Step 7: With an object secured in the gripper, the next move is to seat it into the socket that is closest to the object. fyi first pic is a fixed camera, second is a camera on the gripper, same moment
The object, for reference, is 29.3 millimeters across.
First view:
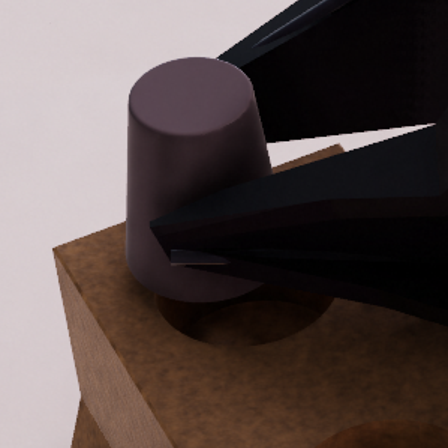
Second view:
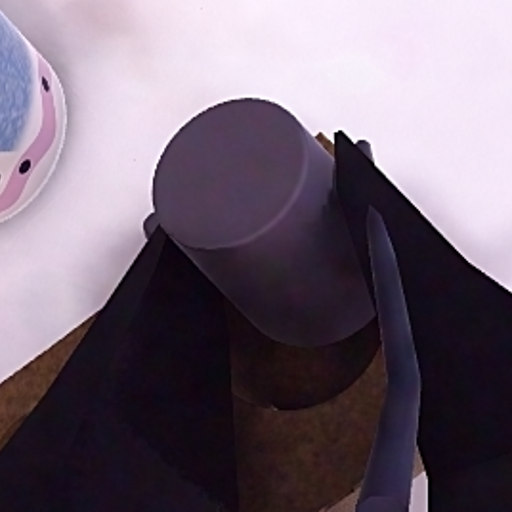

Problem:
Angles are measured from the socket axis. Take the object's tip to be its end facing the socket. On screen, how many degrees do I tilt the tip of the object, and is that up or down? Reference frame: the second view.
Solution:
2°, down
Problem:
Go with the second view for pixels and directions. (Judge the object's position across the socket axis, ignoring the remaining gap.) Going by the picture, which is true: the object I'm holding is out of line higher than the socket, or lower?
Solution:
higher
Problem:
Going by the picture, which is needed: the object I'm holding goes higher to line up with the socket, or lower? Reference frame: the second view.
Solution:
lower
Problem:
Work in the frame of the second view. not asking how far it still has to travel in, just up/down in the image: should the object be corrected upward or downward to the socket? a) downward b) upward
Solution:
a
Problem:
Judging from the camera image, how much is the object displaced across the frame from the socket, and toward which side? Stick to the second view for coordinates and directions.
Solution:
5.4 mm toward the right
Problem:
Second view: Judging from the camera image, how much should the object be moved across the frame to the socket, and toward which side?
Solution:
5.4 mm toward the left
